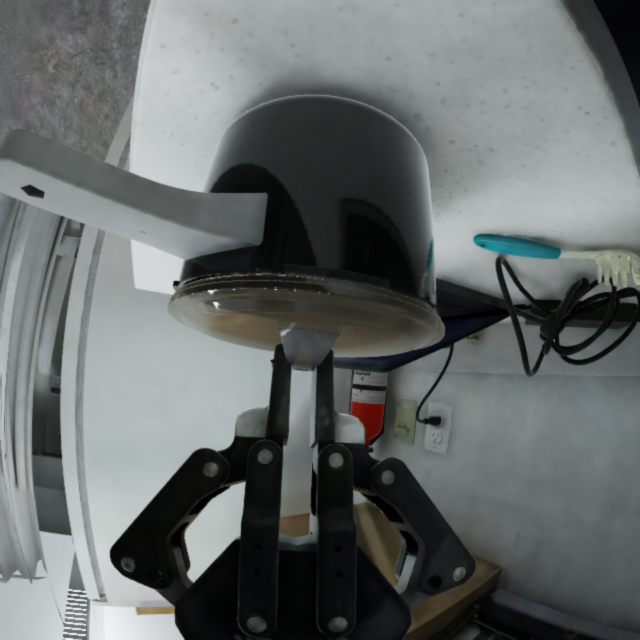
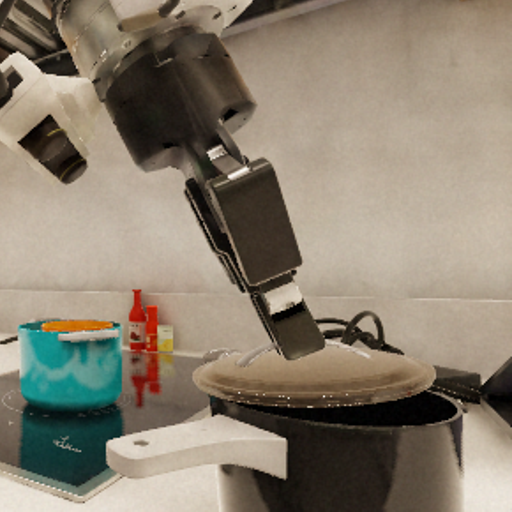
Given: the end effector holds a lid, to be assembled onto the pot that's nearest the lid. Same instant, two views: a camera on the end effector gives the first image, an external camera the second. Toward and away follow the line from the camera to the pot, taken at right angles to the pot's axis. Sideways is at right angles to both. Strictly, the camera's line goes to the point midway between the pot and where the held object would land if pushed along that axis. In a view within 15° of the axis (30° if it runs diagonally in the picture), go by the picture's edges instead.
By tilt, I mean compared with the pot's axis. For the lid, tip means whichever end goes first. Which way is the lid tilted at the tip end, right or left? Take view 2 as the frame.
Right
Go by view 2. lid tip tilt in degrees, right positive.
5.6
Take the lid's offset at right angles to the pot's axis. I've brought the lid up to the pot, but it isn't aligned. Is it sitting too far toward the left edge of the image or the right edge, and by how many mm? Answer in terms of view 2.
The left edge, 8.3 mm
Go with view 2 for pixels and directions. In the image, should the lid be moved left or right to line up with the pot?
Right
